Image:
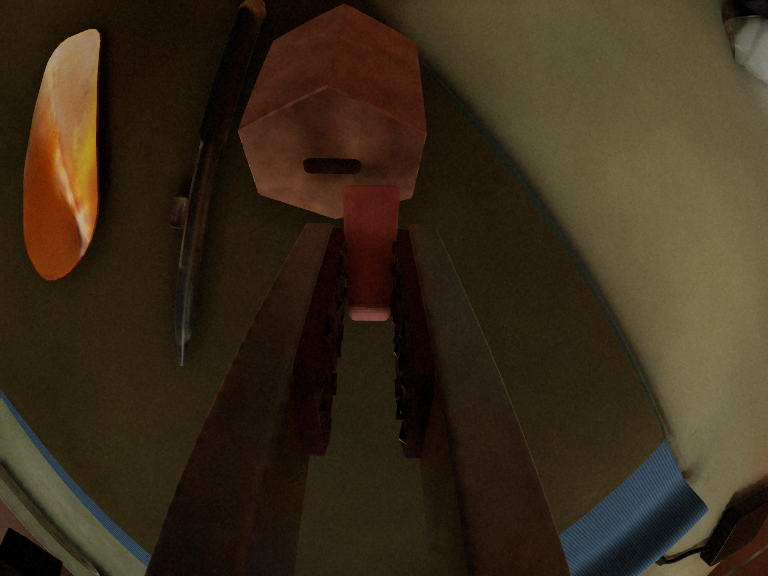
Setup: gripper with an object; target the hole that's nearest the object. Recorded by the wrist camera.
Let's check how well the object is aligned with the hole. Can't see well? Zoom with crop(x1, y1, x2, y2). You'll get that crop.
crop(250, 90, 550, 390)
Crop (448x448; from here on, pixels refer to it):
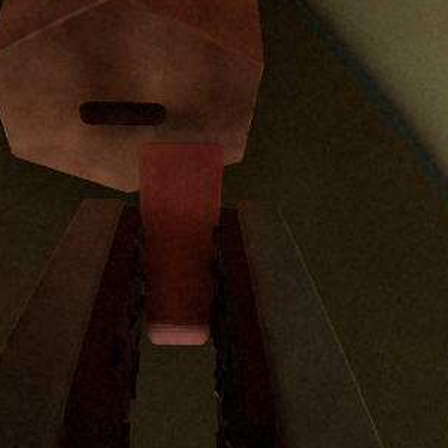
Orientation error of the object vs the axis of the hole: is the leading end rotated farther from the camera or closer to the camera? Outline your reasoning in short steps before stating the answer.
If it were straight, the object would be seen about 52° from end-on
It's seen about 44° from end-on
Its rear end leans 52 - 44 = 8° closer to the camera, so its leading end points farther from the camera
So: farther
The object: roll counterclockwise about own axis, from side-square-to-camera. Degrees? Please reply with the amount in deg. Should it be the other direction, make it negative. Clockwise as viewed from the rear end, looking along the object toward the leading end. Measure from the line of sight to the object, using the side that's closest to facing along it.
1
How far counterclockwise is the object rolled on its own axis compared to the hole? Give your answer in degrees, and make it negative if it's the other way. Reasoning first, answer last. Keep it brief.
Across its leading end, its midline runs from (139, 149) to (223, 150)
Matched to the hole, that would run from (139, 148) to (223, 151)
So it's rolled about 2° counterclockwise
So: 2
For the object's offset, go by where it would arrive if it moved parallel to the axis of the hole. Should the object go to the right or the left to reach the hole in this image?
The left
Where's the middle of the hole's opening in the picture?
(122, 113)
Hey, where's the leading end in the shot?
(181, 149)
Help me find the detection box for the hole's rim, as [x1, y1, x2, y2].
[79, 101, 166, 126]
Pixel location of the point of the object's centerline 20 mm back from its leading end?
(179, 249)
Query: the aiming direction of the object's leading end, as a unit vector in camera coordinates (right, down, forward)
[-0.01, -0.86, 0.51]
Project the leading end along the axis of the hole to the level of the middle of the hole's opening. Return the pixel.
(182, 113)
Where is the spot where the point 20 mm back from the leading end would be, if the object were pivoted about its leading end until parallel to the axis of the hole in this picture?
(178, 260)
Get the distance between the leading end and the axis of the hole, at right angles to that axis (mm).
10.2
